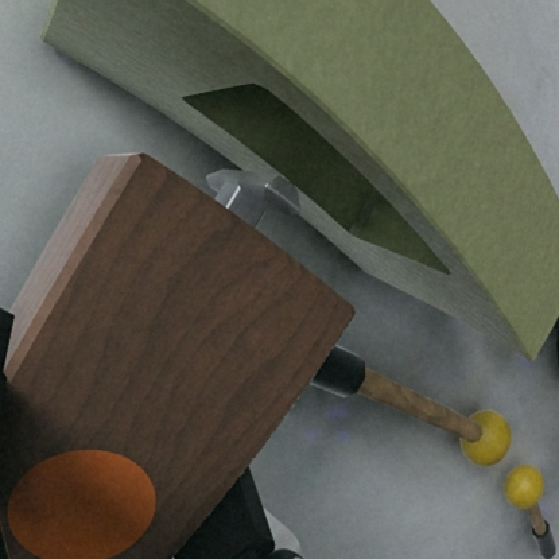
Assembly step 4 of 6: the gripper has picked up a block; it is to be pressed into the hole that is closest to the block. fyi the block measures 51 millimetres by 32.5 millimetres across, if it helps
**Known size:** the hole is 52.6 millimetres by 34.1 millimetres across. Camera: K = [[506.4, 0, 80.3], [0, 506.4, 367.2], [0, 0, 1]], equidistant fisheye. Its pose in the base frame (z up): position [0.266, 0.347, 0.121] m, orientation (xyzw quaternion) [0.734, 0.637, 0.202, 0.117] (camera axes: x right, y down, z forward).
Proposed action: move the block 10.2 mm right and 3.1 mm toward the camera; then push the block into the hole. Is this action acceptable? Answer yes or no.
Yes. It's already straight, so go ahead.

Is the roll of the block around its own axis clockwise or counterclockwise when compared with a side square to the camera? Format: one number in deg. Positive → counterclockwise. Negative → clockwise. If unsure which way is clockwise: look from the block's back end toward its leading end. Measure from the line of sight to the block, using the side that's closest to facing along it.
-24

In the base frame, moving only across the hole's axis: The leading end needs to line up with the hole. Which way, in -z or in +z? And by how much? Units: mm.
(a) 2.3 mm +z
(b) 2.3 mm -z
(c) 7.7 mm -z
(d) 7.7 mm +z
d

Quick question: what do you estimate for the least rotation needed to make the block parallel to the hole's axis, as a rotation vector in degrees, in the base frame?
[1, 1, 0]

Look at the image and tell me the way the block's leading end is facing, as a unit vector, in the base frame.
[-0.80, 0.60, -0.02]

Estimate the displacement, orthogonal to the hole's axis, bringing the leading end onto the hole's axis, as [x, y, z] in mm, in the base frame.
[4.5, 6.0, 7.7]

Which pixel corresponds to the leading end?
x=257, y=177

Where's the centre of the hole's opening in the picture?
x=320, y=178

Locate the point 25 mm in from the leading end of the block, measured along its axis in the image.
x=189, y=286

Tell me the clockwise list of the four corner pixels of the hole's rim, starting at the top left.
x=178, y=97, x=258, y=82, x=454, y=277, x=352, y=236

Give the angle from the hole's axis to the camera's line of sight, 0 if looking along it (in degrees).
75

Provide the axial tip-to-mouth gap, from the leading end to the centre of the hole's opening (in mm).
6.0

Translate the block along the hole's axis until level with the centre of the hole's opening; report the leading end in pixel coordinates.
x=272, y=152
